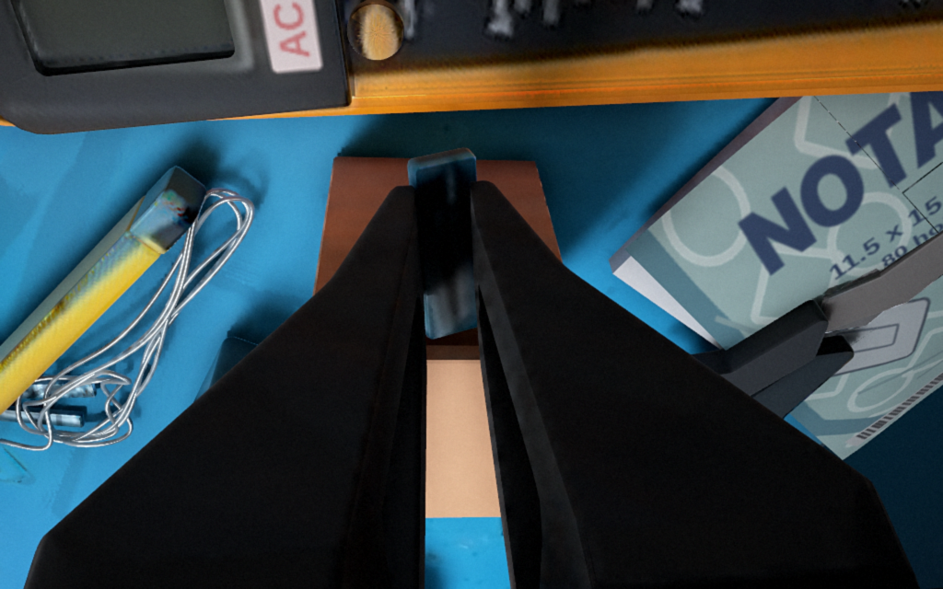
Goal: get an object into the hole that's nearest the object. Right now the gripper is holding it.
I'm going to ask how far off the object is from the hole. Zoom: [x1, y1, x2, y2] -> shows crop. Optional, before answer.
[330, 140, 640, 450]
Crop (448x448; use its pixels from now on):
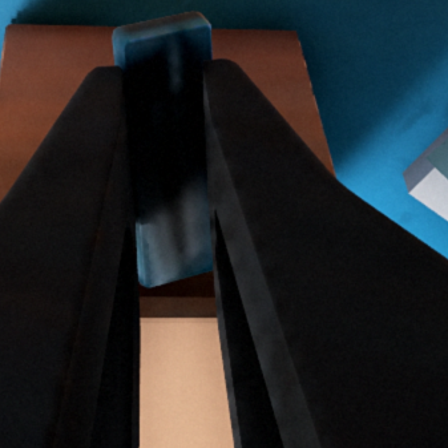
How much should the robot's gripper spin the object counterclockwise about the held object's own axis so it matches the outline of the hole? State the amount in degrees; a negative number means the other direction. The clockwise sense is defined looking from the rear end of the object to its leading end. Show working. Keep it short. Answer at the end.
Across its leading end, its midline runs from (136,283) to (217,261)
Matched to the hole, that would run from (134,274) to (220,269)
So it's rolled about 18° counterclockwise
=> -18
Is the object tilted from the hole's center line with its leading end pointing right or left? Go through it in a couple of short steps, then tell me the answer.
Leading end at (177,271)
20 mm back along its center line: (166,108)
If it were straight, that would be at (186,109)
The difference has a component of 19.4 px left
At about 10.22 px/mm, that's 19.4 / 10.22 = 1.9 mm
Its rear end leans asin(1.9 / 20) = 5° that way, so its leading end points right
=> right
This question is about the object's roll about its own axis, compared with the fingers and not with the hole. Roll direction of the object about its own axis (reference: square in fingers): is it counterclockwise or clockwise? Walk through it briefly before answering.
Across its leading end, its midline runs from (136,283) to (217,261)
Square in the fingers, that would run from (134,274) to (220,269)
So it's rolled about 19° counterclockwise
=> counterclockwise
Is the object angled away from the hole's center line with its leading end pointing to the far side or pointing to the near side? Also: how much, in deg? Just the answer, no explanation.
1 degree to the near side
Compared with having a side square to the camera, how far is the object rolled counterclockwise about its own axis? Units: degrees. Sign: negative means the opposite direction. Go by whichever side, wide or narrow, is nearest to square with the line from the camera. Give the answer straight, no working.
+19
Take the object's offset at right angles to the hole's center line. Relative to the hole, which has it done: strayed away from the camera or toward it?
toward
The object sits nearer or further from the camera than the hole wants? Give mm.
Nearer, 3.0 mm.
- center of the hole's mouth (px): (180,275)
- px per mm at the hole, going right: 9.1
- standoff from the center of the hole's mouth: 2.9 mm
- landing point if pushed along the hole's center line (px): (176,292)
